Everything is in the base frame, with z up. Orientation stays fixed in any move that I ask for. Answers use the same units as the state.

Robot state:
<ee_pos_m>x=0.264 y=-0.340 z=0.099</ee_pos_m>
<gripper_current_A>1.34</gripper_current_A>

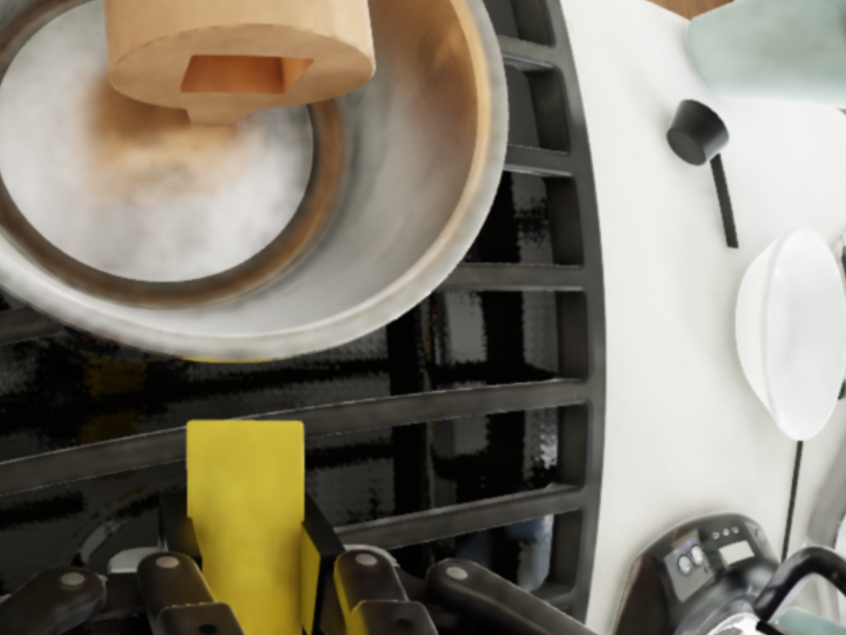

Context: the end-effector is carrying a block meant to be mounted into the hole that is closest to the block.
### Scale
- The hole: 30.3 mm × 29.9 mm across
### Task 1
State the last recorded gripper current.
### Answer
1.34 A

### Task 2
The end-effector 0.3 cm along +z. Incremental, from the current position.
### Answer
x=0.000 y=0.000 z=0.003
